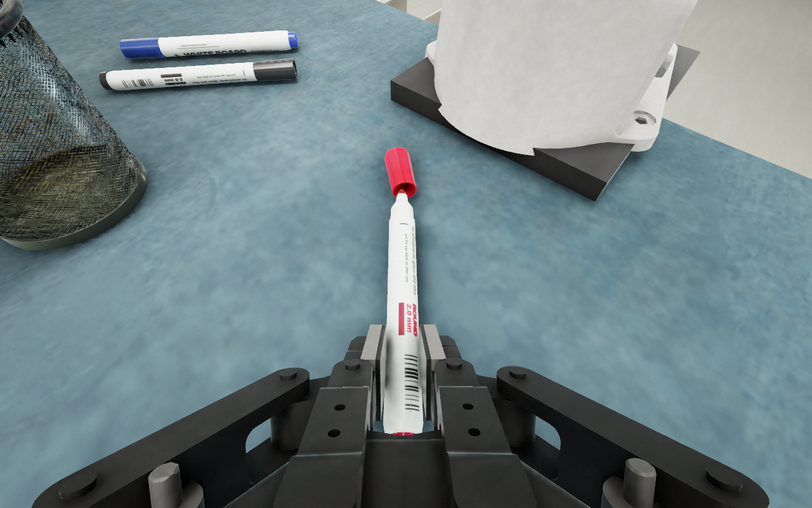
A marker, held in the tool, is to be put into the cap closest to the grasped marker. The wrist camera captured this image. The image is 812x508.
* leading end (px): (401, 190)
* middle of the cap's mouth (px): (404, 190)
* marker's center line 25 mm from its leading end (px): (402, 220)
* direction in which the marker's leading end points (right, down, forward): [-0.01, -0.80, 0.61]
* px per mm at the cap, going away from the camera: 1.1
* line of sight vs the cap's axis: 46°
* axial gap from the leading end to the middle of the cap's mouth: 1.4 mm
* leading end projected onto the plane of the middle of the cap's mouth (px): (401, 188)
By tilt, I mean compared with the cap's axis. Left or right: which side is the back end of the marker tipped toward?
Left
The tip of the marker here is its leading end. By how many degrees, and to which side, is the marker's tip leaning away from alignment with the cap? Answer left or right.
8 degrees, right
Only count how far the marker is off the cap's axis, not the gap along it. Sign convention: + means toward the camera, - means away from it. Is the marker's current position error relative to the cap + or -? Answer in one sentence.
The error is +.
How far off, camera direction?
2.7 mm too close to the camera.
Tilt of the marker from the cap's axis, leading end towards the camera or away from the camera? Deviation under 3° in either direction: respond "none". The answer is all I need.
away
